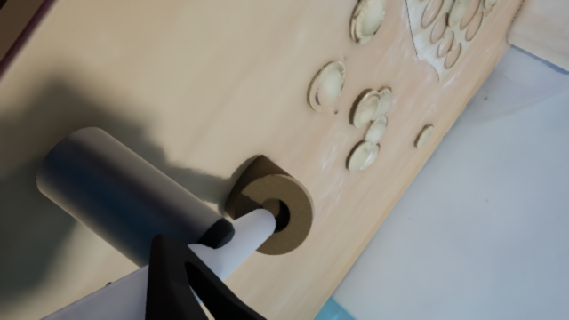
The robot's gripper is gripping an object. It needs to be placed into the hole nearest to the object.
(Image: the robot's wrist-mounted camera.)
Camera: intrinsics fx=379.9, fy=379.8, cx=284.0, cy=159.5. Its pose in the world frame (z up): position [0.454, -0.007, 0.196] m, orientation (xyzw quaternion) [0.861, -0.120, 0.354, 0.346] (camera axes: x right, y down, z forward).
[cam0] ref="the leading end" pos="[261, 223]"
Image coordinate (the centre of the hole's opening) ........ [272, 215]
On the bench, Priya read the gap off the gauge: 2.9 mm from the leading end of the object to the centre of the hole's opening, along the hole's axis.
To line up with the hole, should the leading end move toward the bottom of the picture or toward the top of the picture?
Up

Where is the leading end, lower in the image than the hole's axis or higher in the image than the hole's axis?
Lower

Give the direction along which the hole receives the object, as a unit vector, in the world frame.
[0.63, -0.66, -0.40]

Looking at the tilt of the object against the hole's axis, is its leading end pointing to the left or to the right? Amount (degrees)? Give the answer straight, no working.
0 degrees

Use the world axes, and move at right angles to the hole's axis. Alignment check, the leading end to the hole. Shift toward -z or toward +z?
+z

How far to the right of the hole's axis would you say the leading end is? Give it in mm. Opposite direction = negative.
-8.9

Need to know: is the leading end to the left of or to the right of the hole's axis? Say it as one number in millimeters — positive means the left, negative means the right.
8.9

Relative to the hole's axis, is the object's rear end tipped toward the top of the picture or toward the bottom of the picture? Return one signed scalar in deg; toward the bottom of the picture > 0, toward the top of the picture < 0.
-1
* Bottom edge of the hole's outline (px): [272, 233]
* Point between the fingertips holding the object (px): [144, 263]
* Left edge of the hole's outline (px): [255, 215]
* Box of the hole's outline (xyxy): [255, 197, 290, 233]
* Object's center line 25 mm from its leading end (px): [254, 228]
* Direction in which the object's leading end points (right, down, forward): [0.15, 0.01, 0.99]
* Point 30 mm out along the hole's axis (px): [265, 221]
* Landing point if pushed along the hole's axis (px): [261, 222]
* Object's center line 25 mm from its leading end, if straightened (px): [254, 229]
